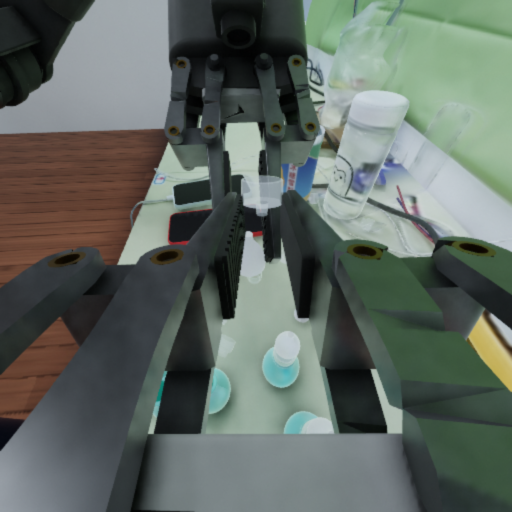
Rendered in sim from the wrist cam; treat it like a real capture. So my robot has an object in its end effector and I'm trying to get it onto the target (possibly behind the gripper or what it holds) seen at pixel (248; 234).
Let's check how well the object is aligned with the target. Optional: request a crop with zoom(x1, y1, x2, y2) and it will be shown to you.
zoom(210, 160, 310, 260)
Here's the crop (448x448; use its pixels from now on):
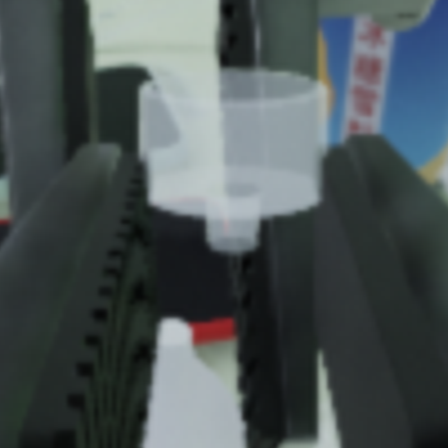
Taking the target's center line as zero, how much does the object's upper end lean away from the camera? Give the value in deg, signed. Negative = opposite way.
21
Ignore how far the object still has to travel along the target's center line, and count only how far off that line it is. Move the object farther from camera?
No
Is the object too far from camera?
Yes
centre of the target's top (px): (172, 332)
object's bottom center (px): (232, 244)
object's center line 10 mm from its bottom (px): (233, 153)
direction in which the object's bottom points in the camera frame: [0.00, 0.87, 0.49]
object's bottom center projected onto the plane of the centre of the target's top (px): (230, 324)
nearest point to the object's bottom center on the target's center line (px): (169, 252)
